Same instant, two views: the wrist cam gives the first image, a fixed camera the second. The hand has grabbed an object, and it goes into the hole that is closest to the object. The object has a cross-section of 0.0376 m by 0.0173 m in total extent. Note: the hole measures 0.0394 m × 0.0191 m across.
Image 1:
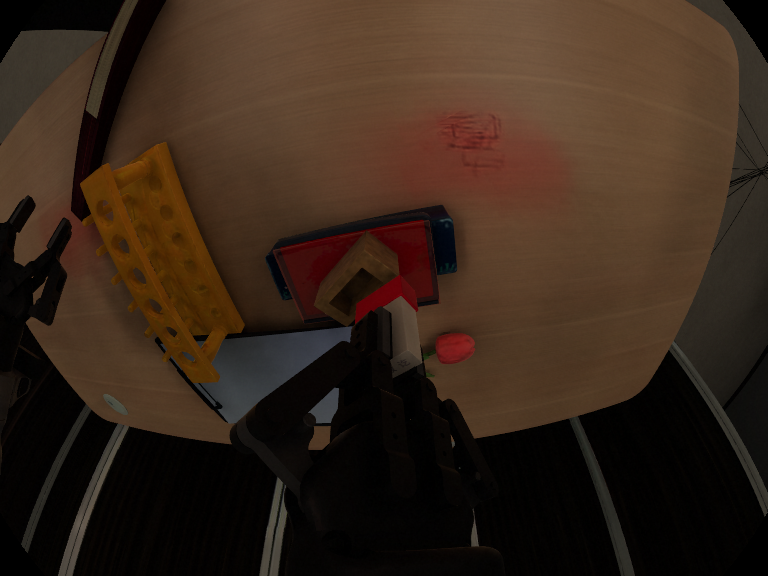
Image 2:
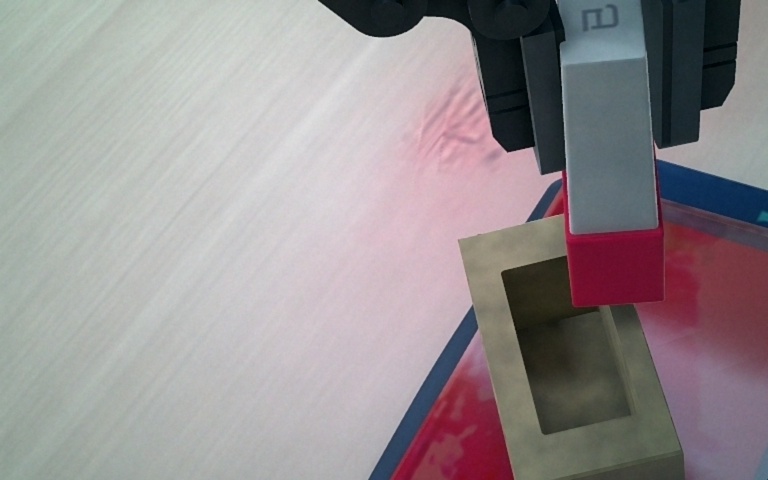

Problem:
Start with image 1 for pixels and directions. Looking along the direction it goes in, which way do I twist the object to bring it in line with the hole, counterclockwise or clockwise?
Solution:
Twist it 11° counterclockwise.
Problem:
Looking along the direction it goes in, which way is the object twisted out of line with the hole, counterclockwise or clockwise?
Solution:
It's twisted 11° clockwise out of line.
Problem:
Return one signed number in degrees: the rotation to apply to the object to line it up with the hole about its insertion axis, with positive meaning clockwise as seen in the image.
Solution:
-11
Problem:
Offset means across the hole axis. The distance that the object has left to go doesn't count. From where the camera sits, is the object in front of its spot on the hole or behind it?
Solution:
in front
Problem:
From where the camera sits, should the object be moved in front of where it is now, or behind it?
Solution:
behind
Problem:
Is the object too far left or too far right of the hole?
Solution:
right
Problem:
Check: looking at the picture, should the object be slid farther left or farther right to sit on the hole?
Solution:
Farther left
